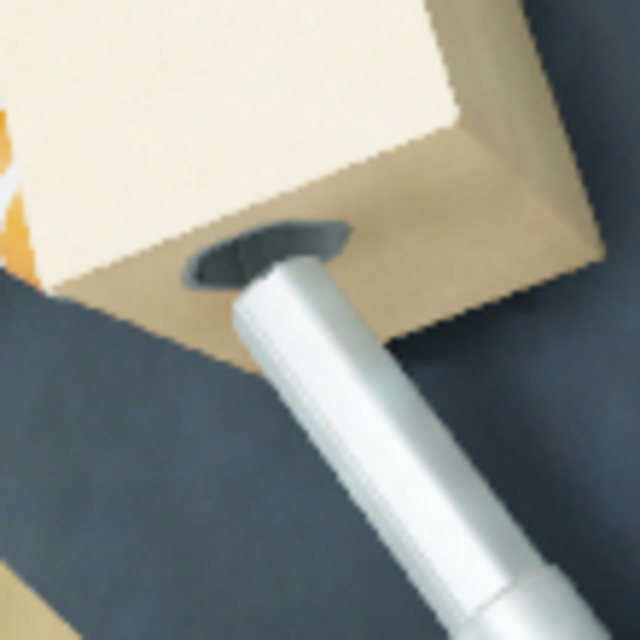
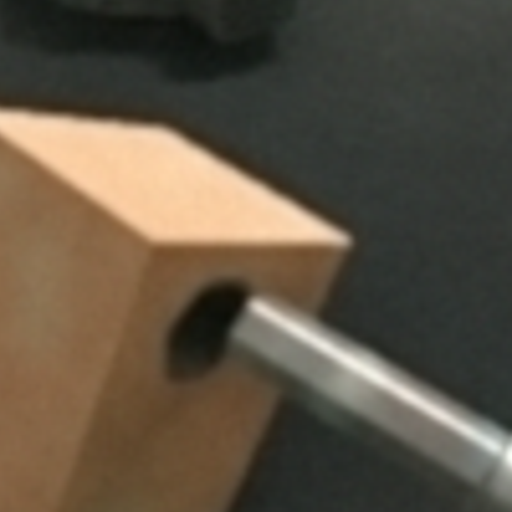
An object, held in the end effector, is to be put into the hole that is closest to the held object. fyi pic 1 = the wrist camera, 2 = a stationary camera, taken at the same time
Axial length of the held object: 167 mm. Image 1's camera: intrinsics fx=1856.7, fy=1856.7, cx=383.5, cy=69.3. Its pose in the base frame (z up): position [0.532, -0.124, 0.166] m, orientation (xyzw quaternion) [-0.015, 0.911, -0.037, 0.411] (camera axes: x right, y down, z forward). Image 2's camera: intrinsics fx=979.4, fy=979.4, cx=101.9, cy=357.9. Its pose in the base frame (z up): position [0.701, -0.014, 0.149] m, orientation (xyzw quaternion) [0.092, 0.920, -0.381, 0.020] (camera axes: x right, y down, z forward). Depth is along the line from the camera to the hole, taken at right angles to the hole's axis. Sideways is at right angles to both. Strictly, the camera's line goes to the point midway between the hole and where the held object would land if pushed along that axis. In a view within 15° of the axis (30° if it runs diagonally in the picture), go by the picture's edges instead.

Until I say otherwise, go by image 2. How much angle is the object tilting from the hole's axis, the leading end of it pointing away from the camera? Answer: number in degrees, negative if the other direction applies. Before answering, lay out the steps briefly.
If it were straight, the object would be seen about 58° from end-on
It's seen about 78° from end-on
Its tail end leans 78 - 58 = 20° away from the camera, so its leading end points towards the camera
Final answer: -20
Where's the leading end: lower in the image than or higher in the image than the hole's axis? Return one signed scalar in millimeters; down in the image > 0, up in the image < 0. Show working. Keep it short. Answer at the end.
Leading end at (241, 323), hole at (208, 330)
Gap along the axis ≈ 4.4 mm
Pushed straight in, it lands at (220, 308)
Its miss has a component of 25.2 px up in the image
Scale that way ≈ 6.98 px/mm
Offset = 25.2 / 6.98 = 3.6 mm
Final answer: -3.6
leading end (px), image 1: (270, 285)
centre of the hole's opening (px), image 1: (266, 256)
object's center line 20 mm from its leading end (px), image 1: (388, 447)
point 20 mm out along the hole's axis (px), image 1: (316, 445)
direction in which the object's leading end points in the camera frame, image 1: [-0.58, -0.71, 0.40]
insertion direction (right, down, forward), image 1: [-0.27, -0.87, 0.41]
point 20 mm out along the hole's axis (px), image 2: (309, 406)
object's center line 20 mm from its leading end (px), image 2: (366, 399)
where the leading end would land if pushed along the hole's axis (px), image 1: (260, 244)
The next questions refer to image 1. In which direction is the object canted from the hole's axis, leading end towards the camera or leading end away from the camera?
away
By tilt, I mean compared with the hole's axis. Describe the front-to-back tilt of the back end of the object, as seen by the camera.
Leaning toward the camera
